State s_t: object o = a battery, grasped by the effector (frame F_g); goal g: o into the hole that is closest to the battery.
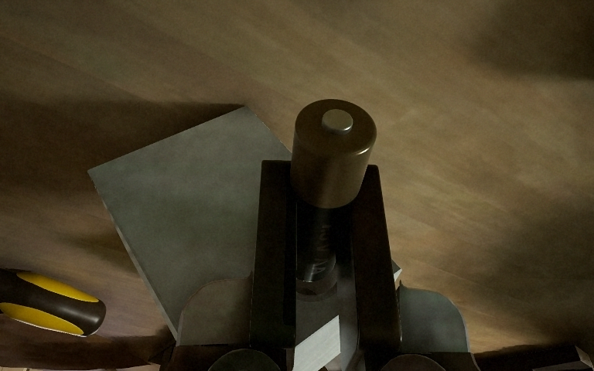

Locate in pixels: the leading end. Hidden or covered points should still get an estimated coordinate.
(308, 258)

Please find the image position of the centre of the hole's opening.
(309, 266)

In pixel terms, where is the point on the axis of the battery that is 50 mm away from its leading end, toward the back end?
(337, 120)

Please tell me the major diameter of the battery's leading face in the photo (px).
54 px

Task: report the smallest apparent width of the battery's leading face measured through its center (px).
48 px

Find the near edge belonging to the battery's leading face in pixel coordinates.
(302, 283)

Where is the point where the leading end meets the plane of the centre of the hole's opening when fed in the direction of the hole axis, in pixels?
(307, 260)

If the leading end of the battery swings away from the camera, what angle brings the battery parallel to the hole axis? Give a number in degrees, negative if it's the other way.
-1

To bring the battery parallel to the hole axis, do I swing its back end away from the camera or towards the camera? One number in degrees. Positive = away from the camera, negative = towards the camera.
1

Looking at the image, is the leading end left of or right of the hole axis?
left

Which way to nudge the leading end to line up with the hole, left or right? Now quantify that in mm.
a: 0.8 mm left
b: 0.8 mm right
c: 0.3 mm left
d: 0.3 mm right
b

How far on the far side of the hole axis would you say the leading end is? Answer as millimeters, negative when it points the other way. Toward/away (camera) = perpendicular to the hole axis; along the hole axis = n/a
1.8

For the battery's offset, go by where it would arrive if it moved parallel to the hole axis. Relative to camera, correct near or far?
Near
